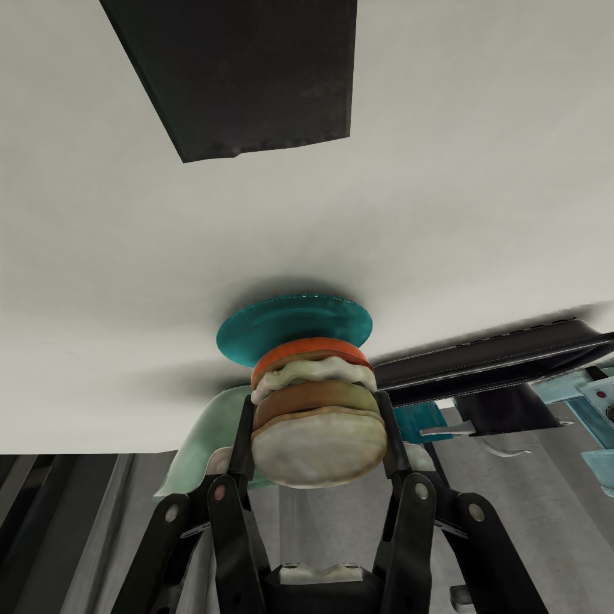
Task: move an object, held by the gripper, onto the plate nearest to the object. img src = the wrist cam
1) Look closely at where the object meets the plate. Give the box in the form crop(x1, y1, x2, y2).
crop(130, 250, 440, 560)
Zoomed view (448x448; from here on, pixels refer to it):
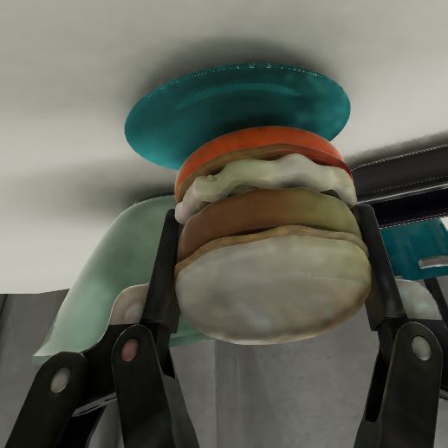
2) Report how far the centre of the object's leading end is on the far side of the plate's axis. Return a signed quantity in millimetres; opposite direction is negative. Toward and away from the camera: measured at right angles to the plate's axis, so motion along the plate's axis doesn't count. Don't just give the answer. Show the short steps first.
Leading end at (260,175), plate at (241,135)
Gap along the axis ≈ 15.9 mm
Pushed straight on, it lands at (256,144)
Its miss has a component of 11.1 px farther from the camera
Scale that way ≈ 0.88 px/mm
Offset = 11.1 / 0.88 = 12.6 mm
Answer: 12.6
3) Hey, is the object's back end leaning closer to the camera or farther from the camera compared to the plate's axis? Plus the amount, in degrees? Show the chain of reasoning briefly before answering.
If it were straight, the object would be seen about 72° from end-on
It's seen about 59° from end-on
Its back end leans 72 - 59 = 13° closer to the camera, so its leading end points farther from the camera
Answer: closer, 13°
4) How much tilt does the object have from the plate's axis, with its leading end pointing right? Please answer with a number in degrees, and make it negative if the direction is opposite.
1
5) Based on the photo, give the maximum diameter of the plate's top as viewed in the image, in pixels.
228 px
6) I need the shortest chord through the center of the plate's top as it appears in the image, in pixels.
105 px
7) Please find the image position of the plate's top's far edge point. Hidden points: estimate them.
(247,172)
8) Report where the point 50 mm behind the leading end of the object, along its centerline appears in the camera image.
(277,304)
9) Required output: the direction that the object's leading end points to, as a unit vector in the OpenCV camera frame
[-0.10, -0.65, 0.75]
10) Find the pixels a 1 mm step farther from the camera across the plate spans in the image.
0.9
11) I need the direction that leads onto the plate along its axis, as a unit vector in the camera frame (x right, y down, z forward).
[-0.12, -0.80, 0.59]
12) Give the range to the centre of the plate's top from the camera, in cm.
14.1 cm
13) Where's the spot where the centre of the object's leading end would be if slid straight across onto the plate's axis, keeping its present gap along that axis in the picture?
(245,168)
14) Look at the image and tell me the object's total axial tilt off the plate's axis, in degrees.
13°
